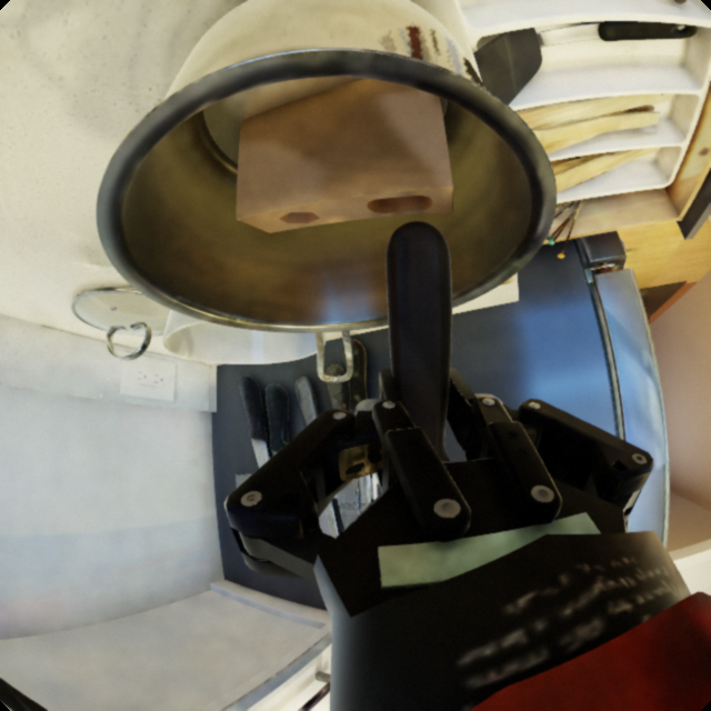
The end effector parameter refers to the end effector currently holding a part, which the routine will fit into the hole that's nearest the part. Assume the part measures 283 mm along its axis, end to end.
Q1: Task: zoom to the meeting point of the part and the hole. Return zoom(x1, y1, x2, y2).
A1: zoom(260, 100, 590, 430)
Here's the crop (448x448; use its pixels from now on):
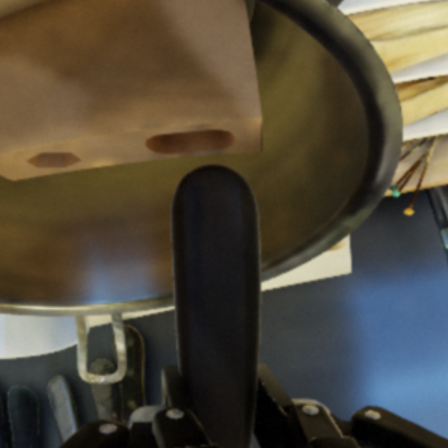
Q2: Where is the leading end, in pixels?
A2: [211, 165]
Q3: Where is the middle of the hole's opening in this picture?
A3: [190, 142]
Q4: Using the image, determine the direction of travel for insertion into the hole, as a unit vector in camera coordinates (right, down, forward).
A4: [-0.04, -0.99, -0.10]
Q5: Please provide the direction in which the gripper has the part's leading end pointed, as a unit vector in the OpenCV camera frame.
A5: [-0.05, -0.98, -0.17]
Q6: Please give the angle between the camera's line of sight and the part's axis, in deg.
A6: 78 degrees
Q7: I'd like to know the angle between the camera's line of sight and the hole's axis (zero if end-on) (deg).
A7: 71 degrees
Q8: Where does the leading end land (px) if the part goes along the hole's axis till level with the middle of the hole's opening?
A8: [210, 143]
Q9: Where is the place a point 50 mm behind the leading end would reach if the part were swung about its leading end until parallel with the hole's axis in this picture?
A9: [219, 310]
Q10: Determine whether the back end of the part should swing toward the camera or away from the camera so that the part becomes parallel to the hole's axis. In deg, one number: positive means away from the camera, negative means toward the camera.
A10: -4
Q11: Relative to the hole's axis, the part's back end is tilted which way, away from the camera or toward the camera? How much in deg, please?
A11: Away, 4 degrees
